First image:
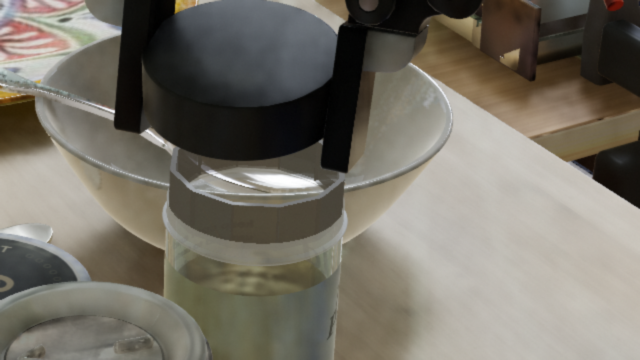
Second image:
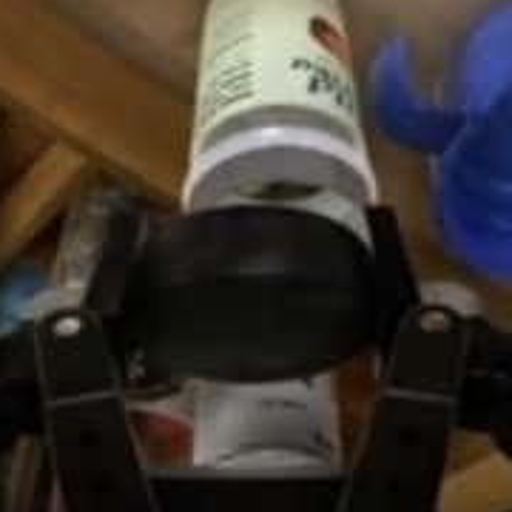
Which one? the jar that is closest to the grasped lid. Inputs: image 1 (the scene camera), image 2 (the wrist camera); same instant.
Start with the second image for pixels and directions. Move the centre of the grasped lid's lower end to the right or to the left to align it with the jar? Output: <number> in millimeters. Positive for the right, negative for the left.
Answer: 6.4
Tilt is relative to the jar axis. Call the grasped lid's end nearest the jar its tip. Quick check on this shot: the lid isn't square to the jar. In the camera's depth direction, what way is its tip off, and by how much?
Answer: Toward the camera, 9°
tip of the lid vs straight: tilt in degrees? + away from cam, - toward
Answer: -9°
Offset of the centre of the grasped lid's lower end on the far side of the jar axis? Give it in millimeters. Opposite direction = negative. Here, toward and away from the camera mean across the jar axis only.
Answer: -6.5
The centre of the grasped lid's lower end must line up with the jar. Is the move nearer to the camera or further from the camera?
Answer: Further
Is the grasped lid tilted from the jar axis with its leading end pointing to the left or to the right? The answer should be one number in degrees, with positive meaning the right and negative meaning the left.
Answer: 0
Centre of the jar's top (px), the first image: (258, 163)
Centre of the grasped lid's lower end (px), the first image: (243, 101)
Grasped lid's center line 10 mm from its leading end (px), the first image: (243, 68)
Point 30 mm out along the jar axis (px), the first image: (264, 55)
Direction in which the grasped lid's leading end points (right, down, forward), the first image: [-0.03, 0.80, 0.60]
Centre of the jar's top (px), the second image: (281, 248)
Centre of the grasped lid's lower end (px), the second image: (252, 273)
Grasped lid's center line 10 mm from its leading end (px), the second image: (252, 314)
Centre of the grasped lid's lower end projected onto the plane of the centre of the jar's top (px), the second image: (252, 229)
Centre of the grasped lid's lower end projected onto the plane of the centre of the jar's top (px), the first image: (241, 148)
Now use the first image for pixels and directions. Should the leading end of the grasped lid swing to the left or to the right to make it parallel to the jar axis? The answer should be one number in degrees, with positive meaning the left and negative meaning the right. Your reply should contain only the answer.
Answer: 2
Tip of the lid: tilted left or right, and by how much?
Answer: Right by 2°
